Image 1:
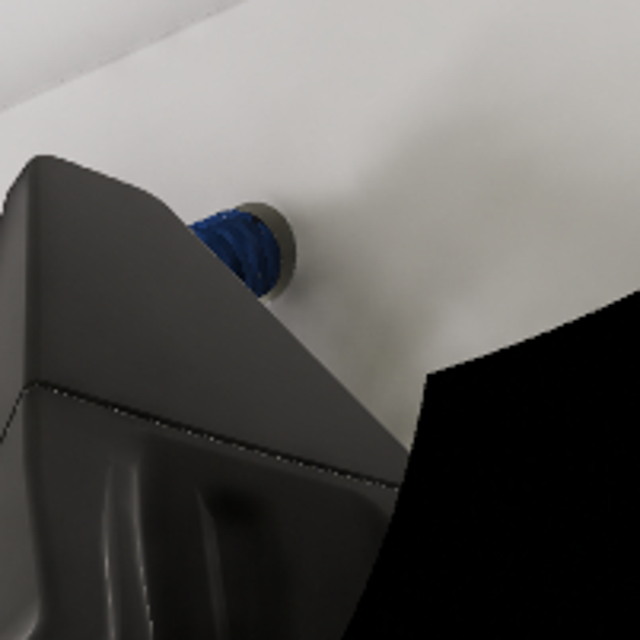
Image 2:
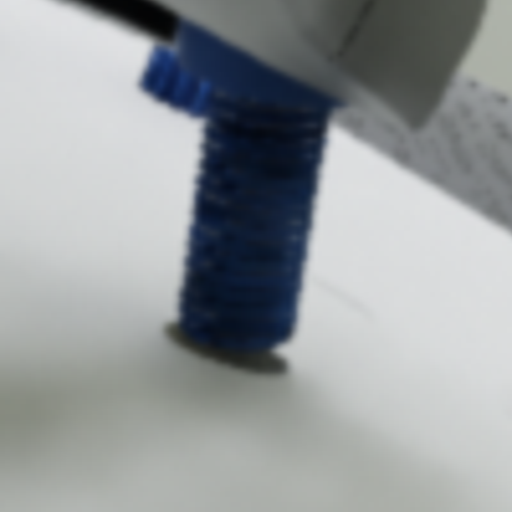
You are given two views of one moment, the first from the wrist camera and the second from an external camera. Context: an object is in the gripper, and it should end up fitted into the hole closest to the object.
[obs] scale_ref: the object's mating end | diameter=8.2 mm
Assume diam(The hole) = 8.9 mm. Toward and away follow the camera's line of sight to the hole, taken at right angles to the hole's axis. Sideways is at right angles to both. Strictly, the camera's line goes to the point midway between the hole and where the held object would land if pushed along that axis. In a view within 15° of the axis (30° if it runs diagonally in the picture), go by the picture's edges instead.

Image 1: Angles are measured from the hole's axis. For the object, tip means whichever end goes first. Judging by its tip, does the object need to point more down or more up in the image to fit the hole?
down

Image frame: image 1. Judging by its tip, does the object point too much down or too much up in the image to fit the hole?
up

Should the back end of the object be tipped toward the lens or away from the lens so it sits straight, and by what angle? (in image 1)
Away from the lens, 7°
